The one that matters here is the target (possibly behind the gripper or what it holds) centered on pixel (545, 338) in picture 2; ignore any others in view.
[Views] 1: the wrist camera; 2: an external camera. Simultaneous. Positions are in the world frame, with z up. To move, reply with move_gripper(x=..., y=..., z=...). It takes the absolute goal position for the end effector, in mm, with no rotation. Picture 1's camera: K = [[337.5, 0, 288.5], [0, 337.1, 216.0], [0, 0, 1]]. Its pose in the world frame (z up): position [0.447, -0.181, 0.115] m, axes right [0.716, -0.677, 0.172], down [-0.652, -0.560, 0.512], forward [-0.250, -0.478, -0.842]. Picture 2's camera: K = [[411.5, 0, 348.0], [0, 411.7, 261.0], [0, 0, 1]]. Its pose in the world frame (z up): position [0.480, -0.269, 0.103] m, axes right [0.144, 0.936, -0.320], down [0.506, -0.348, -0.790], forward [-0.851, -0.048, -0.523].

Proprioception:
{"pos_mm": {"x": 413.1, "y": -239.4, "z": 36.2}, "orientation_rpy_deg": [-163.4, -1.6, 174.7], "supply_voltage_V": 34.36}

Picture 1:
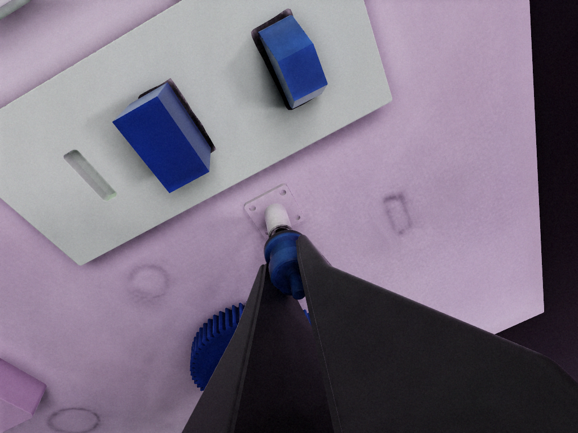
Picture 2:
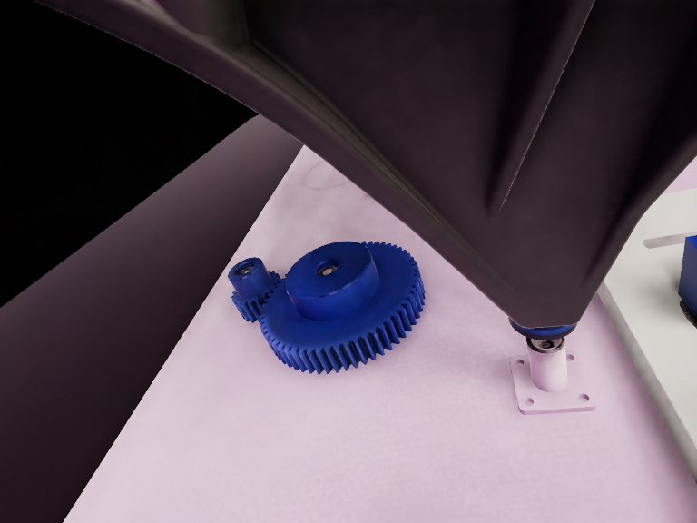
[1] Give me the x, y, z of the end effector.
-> {"x": 413.1, "y": -239.4, "z": 36.2}
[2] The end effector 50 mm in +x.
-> move_gripper(x=463.1, y=-239.4, z=36.2)
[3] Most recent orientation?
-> [-163.4, -1.6, 174.7]
